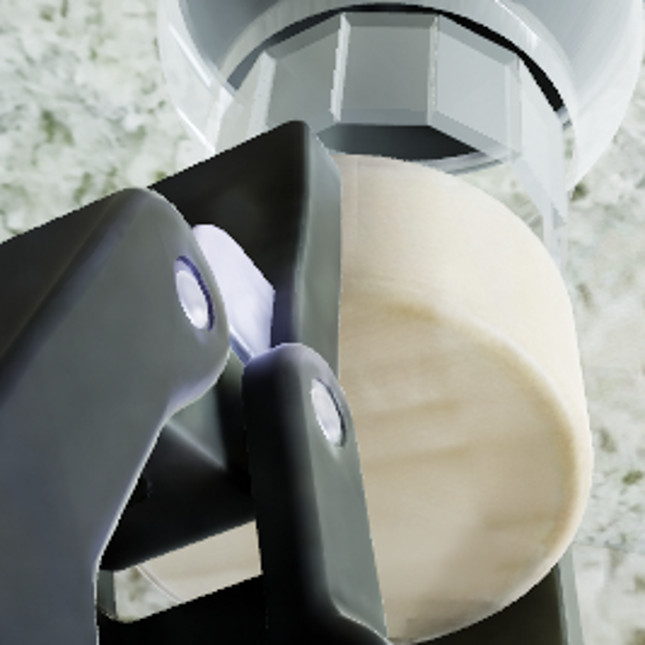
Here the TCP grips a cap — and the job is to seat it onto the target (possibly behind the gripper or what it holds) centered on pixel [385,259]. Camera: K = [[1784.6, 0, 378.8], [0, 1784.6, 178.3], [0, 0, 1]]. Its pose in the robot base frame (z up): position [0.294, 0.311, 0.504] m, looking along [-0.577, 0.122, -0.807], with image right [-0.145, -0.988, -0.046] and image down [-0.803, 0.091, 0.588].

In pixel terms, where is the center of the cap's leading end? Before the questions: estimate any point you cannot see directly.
(346, 340)
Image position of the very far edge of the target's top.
(373, 396)
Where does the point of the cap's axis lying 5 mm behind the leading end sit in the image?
(345, 370)
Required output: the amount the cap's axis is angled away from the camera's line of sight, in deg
39
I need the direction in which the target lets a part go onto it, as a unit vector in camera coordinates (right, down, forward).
[0.05, -0.59, 0.81]
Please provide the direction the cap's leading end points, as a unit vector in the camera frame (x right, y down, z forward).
[0.00, -0.56, 0.83]
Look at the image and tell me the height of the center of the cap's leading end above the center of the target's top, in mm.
15.1
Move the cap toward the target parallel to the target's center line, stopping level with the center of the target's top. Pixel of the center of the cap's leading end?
(353, 254)
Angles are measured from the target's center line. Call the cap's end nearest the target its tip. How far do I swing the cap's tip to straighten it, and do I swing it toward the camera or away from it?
2°, toward the camera
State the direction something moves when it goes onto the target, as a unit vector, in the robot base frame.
[0.00, 0.00, -1.00]
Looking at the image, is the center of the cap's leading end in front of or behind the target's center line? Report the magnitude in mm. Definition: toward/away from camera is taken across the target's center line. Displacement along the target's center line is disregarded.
0.5 mm in front
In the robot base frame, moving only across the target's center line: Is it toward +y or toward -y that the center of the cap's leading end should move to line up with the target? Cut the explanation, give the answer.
-y
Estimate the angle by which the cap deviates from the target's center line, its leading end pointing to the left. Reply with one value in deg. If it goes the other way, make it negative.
3
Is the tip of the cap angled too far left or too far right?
Too far left
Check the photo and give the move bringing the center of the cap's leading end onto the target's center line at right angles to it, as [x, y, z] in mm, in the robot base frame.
[-1.2, -3.5, 0.0]
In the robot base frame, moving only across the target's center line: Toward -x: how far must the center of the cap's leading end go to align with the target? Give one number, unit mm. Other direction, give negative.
1.2
